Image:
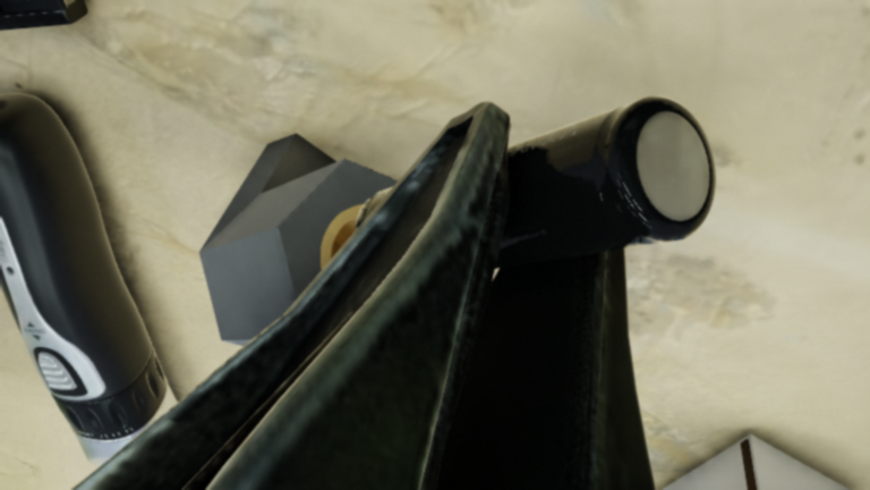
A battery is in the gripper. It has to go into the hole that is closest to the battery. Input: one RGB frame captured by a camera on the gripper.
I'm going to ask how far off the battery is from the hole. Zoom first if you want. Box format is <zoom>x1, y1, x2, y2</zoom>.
<zoom>270, 0, 730, 460</zoom>
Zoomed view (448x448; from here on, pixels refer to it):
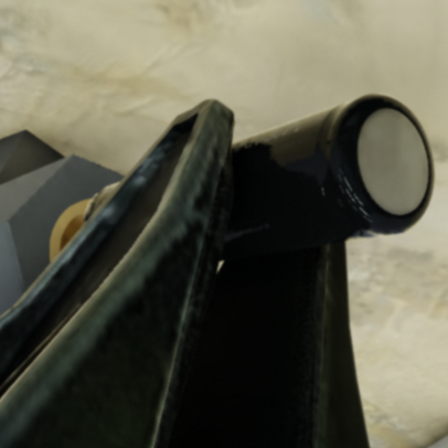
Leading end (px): (120, 230)
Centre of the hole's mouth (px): (99, 253)
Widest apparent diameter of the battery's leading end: 91 px
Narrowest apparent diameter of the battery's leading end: 77 px
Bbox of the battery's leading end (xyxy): [79, 185, 157, 275]
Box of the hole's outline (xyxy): [59, 209, 137, 298]
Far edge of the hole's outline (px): (136, 246)
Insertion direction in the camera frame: [-0.58, 0.11, 0.81]
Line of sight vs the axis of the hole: 31°
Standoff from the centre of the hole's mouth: 18.4 mm
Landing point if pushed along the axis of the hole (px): (75, 240)
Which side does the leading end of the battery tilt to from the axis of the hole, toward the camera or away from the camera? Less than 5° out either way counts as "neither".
neither
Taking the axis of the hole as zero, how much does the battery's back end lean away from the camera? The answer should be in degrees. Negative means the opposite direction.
-1
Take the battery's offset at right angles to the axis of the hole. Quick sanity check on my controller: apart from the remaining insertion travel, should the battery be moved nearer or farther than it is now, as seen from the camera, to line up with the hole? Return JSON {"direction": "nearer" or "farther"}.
{"direction": "farther"}
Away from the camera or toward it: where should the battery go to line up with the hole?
Away from it
